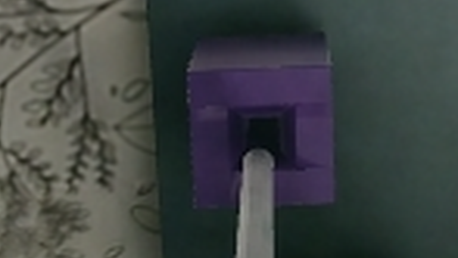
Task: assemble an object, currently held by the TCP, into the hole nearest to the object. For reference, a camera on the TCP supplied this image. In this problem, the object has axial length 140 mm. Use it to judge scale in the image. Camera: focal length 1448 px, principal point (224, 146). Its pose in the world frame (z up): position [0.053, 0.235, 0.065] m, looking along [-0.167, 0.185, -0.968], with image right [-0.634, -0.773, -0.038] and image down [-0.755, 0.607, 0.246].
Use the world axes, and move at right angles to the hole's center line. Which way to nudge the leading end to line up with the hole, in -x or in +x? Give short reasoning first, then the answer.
Move right ≈ 0.6 mm, along [-0.63, -0.77, 0.00]
Move down in the image ≈ -2.8 mm, along [-0.77, 0.63, 0.00]
x: 0.6 × -0.63 + -2.8 × -0.77 = 1.8 mm
Answer: +x
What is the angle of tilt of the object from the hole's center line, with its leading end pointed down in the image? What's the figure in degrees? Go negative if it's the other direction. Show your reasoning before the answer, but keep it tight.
Leading end at (258, 159)
50 mm back along its center line: (255, 244)
If it were straight, that would be at (252, 246)
The difference has a component of 2.9 px up in the image
At about 6.52 px/mm, that's 2.9 / 6.52 = 0.4 mm
Its rear end leans asin(0.4 / 50) = 0° that way
Answer: 0
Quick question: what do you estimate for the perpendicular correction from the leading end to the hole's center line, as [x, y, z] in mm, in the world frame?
[1.8, -2.2, 0.0]
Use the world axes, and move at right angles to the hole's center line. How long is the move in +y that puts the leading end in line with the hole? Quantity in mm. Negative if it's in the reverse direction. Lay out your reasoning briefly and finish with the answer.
Move right ≈ 0.6 mm, along [-0.63, -0.77, 0.00]
Move down in the image ≈ -2.8 mm, along [-0.77, 0.63, 0.00]
y: 0.6 × -0.77 + -2.8 × 0.63 = -2.2 mm
Answer: -2.2
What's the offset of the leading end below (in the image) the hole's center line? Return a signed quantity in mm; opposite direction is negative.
+2.8
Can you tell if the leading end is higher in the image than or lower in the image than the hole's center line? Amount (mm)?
2.8 mm lower
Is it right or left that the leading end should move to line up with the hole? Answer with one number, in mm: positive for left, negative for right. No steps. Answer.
-0.6
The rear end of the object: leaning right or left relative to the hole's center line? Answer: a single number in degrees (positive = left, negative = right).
0
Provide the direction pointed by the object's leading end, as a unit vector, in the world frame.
[0.00, 0.01, -1.00]
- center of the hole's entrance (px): (261, 138)
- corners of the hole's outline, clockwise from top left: (229, 109), (291, 106), (293, 166), (232, 169)
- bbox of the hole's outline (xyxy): [229, 106, 293, 169]
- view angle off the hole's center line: 14°
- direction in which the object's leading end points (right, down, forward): [0.03, -0.24, 0.97]
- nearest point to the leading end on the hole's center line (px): (261, 144)
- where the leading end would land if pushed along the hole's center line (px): (258, 153)
